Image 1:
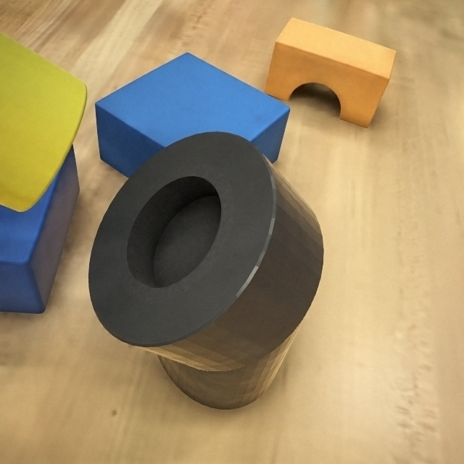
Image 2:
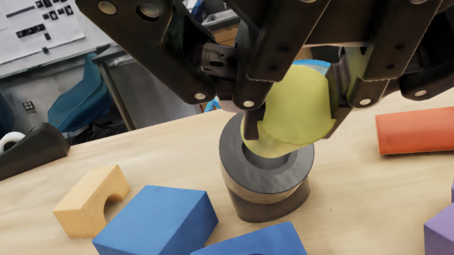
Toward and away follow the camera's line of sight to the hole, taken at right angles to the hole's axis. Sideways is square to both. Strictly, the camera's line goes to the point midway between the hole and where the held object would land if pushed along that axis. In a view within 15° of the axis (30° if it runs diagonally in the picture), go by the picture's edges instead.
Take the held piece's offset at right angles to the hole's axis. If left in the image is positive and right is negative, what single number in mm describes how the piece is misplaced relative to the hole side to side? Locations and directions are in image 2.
+1.9 mm
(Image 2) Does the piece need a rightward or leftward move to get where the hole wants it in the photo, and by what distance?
Rightward, 1.9 mm
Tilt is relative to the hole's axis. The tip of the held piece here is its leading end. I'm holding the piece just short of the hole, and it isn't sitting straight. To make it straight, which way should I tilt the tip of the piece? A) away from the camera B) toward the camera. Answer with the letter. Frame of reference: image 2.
B
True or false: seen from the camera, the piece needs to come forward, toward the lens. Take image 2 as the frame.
False
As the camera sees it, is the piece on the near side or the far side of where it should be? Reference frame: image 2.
the near side
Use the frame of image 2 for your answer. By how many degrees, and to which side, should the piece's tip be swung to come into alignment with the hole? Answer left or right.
5.8 degrees, right
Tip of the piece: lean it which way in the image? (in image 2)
Right
